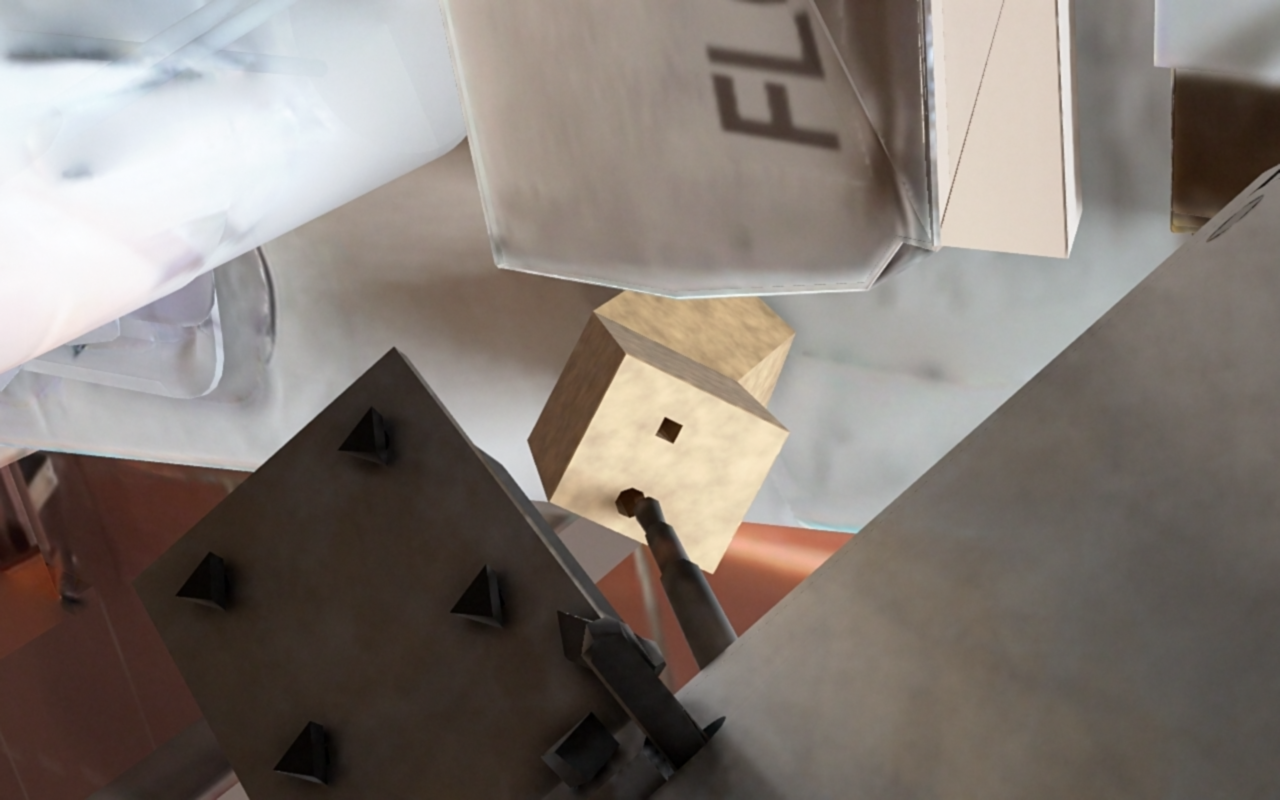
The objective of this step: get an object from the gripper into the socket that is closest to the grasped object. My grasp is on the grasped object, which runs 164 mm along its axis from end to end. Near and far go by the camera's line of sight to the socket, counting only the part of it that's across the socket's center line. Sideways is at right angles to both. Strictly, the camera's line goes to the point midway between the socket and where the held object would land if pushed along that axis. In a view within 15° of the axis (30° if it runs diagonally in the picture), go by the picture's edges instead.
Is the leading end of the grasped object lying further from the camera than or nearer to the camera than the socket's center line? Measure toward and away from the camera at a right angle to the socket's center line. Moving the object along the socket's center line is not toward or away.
further
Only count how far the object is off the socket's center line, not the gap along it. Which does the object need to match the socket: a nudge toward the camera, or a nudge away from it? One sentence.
It needs a nudge toward the camera.
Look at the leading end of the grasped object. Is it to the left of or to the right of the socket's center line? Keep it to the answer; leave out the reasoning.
right
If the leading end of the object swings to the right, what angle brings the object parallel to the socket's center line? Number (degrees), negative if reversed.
-0.9
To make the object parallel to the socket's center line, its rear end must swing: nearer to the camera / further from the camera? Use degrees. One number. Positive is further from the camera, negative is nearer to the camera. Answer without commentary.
+1.8
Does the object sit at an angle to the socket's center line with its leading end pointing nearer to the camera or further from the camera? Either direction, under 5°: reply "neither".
neither
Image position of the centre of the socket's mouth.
(630, 502)
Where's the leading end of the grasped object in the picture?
(646, 508)
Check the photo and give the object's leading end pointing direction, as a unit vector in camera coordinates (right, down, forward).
[-0.15, -0.23, 0.96]
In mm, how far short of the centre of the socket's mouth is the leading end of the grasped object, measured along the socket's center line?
4.2 mm
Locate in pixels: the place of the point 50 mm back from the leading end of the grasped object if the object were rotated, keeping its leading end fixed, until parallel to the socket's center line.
(690, 588)
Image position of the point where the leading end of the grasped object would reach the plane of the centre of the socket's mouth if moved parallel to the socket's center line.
(643, 503)
